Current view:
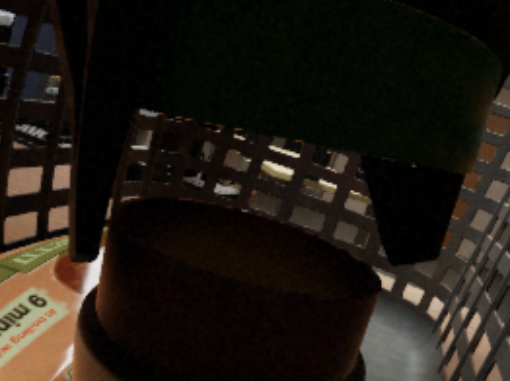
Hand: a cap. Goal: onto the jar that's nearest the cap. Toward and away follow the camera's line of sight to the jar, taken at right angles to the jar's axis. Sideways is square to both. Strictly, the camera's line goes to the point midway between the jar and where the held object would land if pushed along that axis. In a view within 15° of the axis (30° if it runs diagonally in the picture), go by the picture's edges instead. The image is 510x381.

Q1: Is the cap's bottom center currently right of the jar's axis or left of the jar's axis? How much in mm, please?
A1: 3 mm right
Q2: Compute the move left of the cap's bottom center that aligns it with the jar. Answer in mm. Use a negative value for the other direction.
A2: 3
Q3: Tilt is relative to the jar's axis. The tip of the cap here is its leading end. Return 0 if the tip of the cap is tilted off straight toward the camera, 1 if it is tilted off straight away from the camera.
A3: 1
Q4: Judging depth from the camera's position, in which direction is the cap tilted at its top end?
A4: Toward the camera's position
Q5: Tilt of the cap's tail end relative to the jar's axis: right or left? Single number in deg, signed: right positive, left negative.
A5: -7
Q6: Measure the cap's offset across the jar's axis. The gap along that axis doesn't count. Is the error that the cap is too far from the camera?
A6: No
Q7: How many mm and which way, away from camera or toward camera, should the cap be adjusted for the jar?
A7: 6 mm away from the camera.
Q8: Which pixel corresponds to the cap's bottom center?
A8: [303, 129]
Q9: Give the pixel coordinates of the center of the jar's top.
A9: [249, 239]
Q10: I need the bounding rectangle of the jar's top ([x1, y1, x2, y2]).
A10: [111, 196, 382, 299]
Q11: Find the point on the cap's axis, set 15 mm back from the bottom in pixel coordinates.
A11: [325, 53]
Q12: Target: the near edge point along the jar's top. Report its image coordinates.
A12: [234, 283]
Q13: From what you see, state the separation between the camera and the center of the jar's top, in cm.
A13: 10.4 cm
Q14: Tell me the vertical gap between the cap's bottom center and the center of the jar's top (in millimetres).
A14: 24
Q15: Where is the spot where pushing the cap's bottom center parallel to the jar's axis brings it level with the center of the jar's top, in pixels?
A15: [262, 249]
